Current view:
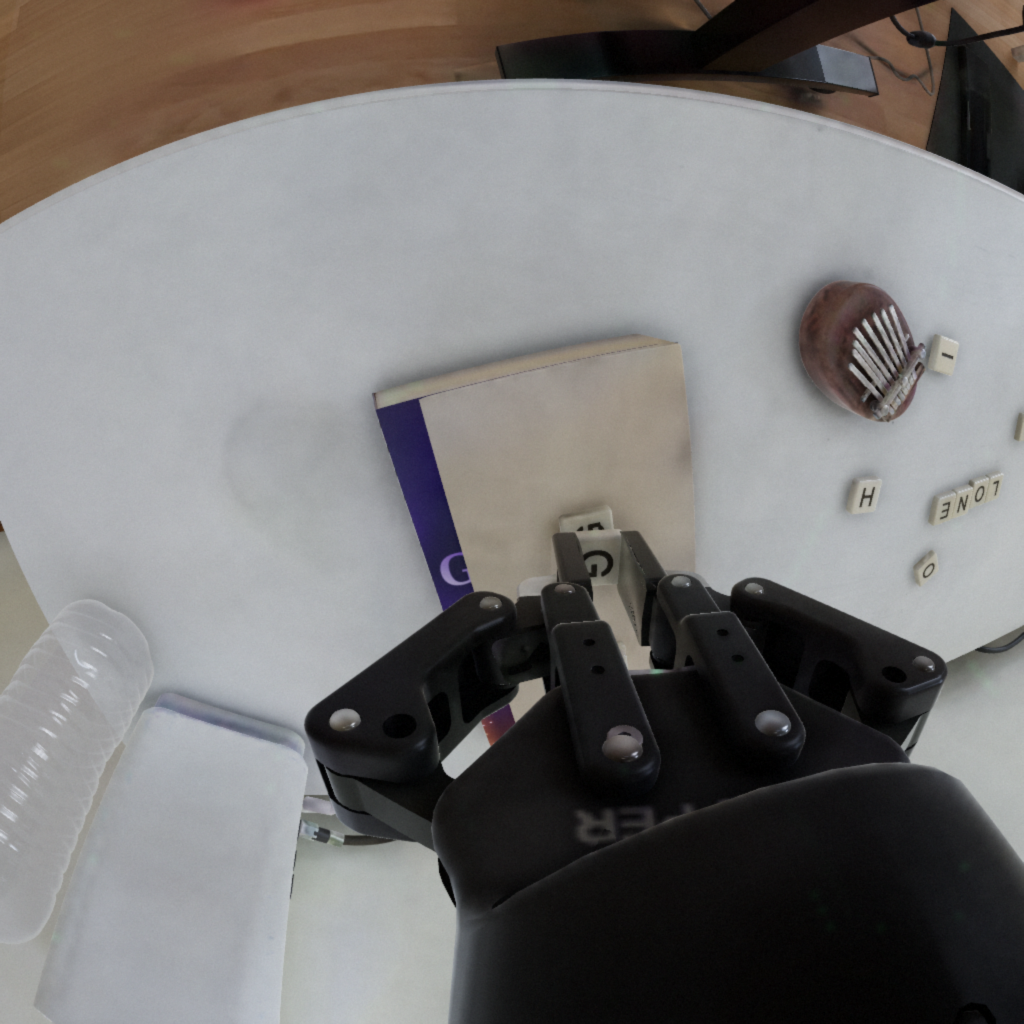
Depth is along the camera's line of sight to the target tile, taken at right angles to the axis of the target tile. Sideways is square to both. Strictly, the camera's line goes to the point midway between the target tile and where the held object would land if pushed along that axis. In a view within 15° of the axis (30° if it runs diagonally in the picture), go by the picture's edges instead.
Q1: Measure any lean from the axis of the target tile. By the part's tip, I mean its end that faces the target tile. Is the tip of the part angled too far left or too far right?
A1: Too far right
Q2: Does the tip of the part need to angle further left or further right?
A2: Further left
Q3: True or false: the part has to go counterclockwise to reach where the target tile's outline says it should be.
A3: True.
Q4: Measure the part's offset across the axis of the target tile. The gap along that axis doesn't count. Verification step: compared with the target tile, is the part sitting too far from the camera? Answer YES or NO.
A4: NO
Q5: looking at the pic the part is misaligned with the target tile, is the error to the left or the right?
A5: to the left
